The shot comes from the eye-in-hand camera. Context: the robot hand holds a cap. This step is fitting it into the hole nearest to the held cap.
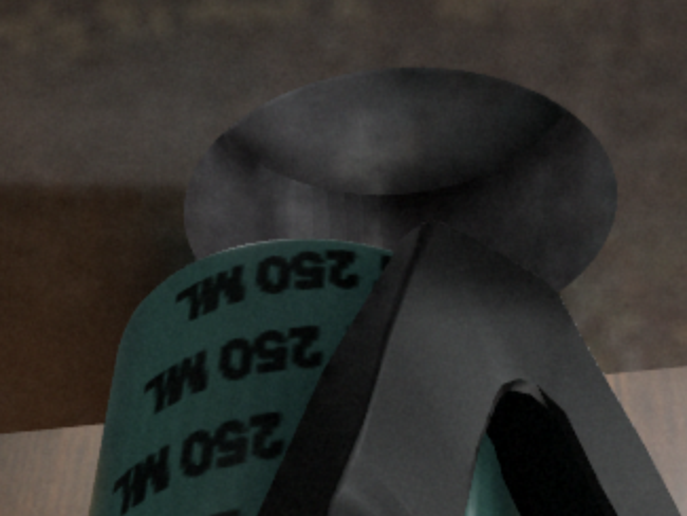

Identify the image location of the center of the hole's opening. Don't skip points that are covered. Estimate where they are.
(400, 221)
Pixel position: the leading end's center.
(322, 370)
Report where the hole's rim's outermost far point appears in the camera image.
(400, 342)
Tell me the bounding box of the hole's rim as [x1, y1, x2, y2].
[183, 67, 617, 342]
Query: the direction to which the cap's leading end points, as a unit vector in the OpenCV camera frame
[0.06, -0.73, 0.68]
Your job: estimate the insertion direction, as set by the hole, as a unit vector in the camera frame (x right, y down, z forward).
[-0.03, -0.81, 0.59]
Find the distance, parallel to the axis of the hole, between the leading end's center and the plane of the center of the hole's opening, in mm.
6.4 mm
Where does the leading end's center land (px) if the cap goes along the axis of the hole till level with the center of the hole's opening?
(321, 307)
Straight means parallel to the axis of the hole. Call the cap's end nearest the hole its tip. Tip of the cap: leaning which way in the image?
Right
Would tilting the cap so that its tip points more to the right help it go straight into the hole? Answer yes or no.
no
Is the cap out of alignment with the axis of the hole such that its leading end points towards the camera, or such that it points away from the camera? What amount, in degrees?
away, 7°
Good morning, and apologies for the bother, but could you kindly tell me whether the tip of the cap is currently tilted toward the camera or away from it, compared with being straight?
Away
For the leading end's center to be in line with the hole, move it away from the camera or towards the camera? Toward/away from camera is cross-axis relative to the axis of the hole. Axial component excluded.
towards
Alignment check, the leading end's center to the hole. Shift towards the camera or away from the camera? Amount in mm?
towards, 11.2 mm
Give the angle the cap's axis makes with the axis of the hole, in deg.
9°
